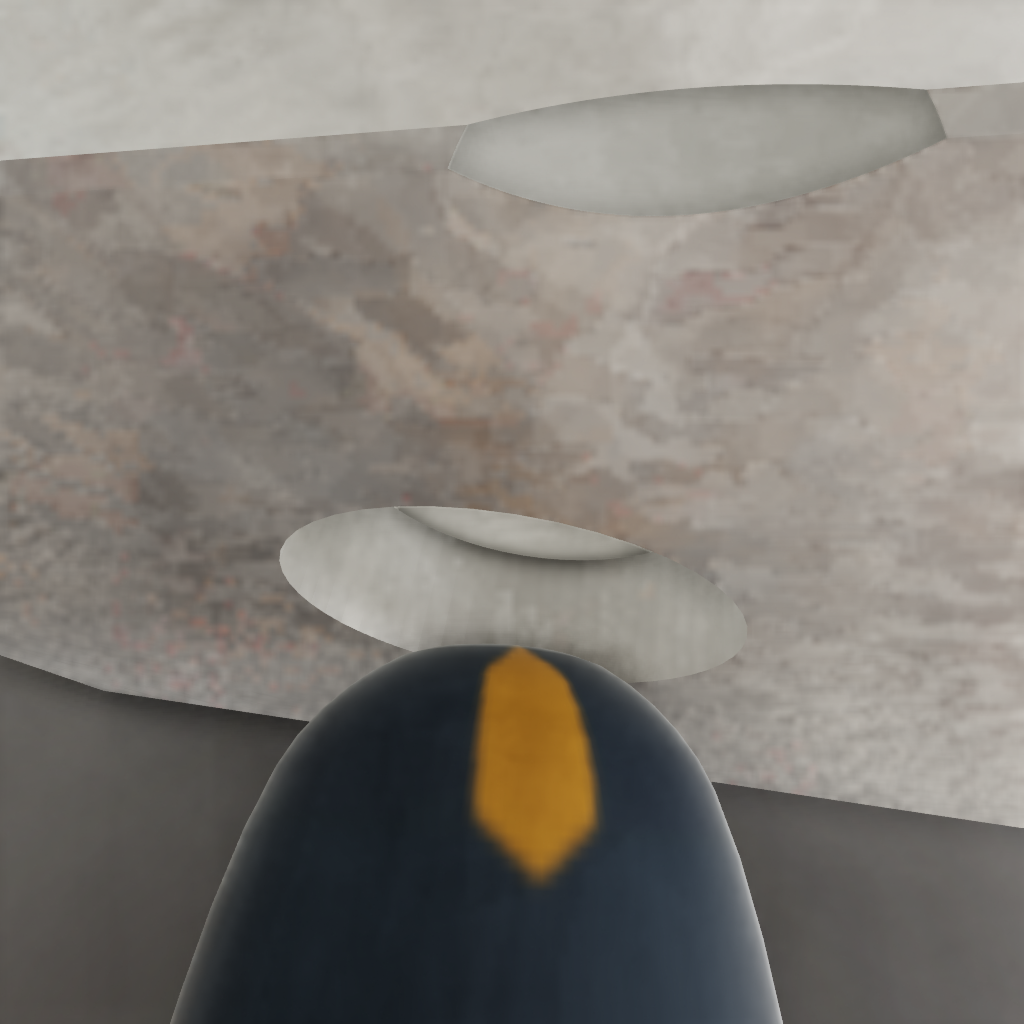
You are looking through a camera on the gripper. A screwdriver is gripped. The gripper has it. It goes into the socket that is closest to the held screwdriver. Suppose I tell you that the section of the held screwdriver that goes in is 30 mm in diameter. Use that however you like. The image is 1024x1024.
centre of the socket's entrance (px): (507, 619)
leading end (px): (503, 658)
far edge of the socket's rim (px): (498, 672)
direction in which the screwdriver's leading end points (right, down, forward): [0.05, -0.90, 0.43]
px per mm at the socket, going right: 13.7
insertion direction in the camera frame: [0.16, -0.87, 0.47]
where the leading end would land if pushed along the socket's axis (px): (509, 619)
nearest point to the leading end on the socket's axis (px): (500, 657)
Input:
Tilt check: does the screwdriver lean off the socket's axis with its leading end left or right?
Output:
left
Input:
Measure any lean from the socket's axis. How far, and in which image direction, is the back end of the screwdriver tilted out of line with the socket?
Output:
6° to the right
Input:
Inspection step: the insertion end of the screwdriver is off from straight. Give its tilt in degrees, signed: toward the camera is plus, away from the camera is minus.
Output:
3°
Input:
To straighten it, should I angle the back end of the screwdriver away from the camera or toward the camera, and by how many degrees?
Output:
Toward the camera, 3 degrees
